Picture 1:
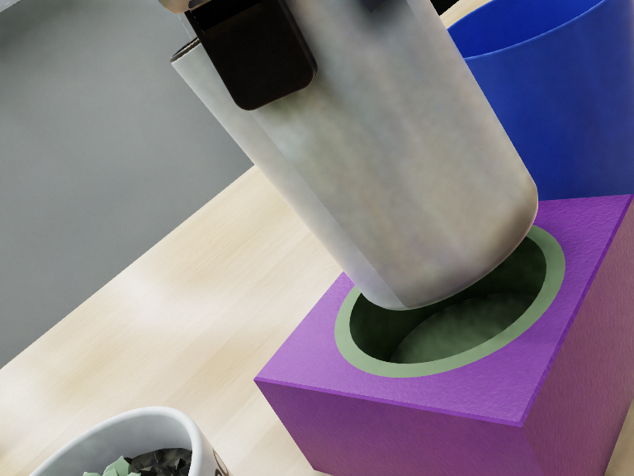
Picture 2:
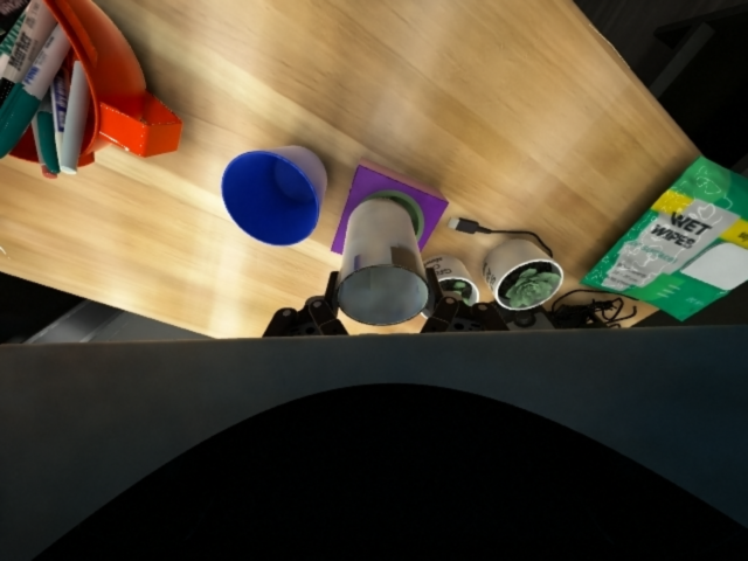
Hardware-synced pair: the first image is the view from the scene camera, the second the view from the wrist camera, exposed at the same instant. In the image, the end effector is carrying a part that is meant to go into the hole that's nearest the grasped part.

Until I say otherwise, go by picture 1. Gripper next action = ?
Swing the part's back end 9° right and 3° towards the camera, pivoting on its leading end. Move the part 8.4 mm left and 6.8 mm towards the camera. Then slide it straight in.
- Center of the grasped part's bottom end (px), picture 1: (450, 244)
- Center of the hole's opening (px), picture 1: (442, 290)
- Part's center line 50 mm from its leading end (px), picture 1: (364, 122)
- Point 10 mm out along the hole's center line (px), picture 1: (431, 266)
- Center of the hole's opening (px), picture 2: (387, 227)
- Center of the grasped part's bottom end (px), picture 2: (379, 226)
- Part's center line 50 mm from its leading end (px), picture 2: (381, 257)
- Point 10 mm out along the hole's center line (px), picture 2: (388, 231)
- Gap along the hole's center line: 10.6 mm
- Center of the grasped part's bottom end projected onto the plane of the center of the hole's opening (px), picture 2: (379, 222)
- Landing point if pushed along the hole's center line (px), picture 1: (461, 269)
